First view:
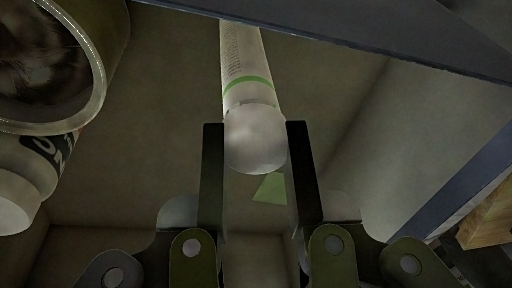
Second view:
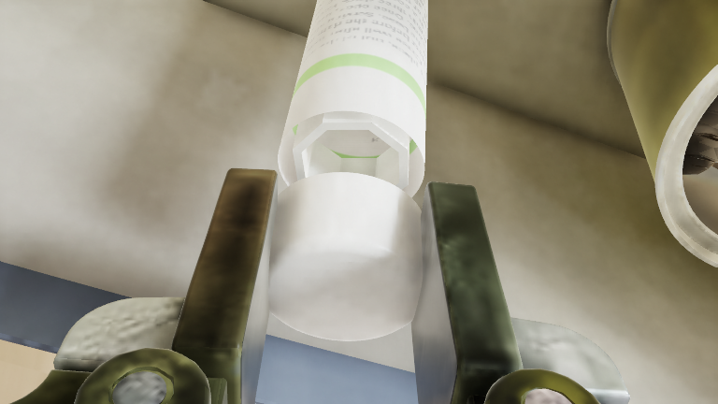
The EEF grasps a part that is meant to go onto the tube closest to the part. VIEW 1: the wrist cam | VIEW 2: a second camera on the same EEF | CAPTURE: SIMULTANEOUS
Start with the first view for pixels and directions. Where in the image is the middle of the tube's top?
(253, 120)

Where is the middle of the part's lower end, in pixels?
(254, 127)

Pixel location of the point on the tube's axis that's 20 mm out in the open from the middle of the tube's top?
(258, 156)

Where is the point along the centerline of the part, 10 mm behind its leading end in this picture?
(256, 147)

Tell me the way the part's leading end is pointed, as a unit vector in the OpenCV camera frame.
[-0.07, -0.71, 0.70]

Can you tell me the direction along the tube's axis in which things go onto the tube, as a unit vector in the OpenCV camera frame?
[-0.10, -0.71, 0.70]

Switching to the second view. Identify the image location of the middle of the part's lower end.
(346, 227)

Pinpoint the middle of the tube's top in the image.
(351, 167)

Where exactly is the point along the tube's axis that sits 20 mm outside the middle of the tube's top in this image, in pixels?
(340, 261)

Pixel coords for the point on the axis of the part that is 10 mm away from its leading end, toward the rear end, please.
(343, 277)

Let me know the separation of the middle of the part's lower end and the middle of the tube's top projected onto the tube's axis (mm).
9 mm

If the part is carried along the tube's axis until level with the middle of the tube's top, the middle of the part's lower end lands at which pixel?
(351, 187)

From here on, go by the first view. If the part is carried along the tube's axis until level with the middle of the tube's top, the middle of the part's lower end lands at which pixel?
(252, 112)

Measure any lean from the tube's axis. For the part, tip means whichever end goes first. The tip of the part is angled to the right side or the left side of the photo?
It is angled to the right side.

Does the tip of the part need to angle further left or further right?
Further left

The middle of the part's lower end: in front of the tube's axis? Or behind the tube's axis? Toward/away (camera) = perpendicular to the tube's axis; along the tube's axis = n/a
In front

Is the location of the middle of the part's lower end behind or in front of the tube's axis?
In front
